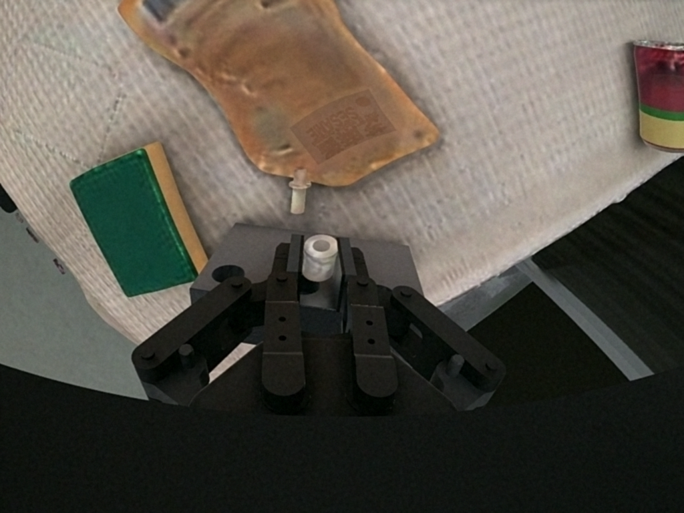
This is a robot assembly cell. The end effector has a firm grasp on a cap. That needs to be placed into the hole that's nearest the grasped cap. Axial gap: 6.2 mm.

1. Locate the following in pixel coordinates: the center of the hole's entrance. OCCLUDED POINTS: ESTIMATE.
(302, 284)
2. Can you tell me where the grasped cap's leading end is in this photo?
(316, 272)
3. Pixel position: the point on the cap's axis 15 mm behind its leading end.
(320, 250)
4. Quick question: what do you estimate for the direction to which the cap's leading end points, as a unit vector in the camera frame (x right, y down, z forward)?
[-0.16, 0.76, 0.63]
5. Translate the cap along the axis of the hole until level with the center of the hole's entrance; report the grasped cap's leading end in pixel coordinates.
(315, 282)
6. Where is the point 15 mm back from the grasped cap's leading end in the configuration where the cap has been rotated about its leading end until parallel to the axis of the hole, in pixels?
(319, 247)
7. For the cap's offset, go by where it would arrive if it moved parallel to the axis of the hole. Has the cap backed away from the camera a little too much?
Yes
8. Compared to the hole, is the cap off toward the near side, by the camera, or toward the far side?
Toward the far side, 3.4 mm.
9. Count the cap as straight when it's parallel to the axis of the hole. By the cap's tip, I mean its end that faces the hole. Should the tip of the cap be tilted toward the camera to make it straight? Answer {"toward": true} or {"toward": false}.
{"toward": true}
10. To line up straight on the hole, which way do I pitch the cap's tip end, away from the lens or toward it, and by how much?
Toward the lens, 11°
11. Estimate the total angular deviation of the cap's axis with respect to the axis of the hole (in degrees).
11 degrees
